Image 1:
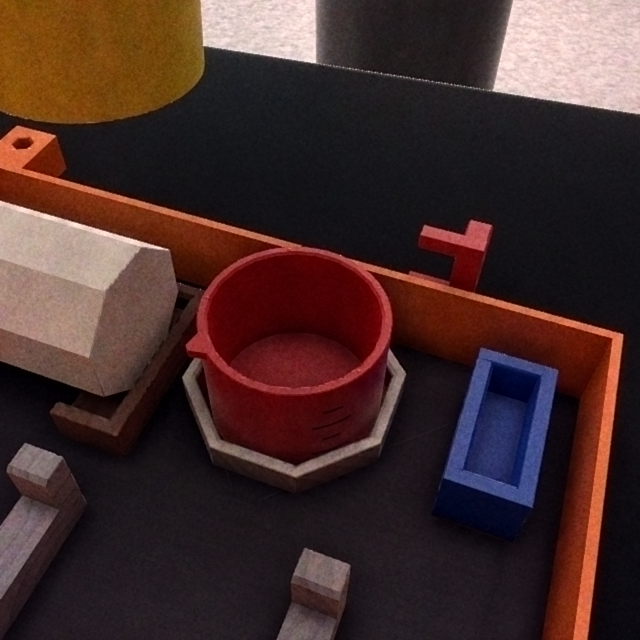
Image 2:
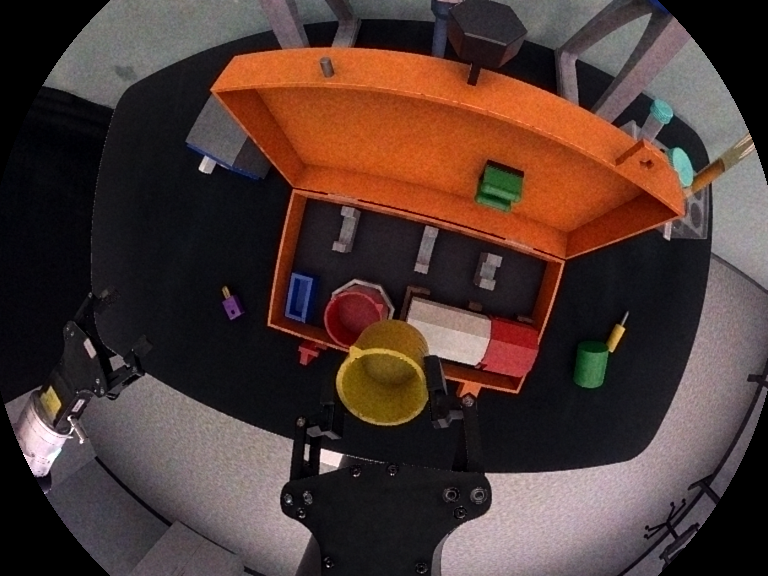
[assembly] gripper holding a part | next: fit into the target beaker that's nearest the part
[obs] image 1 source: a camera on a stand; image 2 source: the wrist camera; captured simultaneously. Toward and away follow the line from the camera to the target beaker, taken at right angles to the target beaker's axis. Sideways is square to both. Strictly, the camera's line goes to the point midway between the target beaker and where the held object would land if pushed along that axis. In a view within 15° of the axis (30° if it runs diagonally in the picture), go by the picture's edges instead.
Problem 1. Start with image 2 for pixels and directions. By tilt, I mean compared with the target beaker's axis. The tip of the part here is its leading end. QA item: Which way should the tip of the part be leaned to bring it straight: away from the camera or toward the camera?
The tip should be leaned 4° away from the camera.

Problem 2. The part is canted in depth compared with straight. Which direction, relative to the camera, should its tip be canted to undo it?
Away from the camera

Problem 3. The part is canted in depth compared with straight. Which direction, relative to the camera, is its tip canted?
Toward the camera

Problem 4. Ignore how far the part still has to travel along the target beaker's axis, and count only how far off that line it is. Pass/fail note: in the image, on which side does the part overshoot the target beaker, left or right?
Right
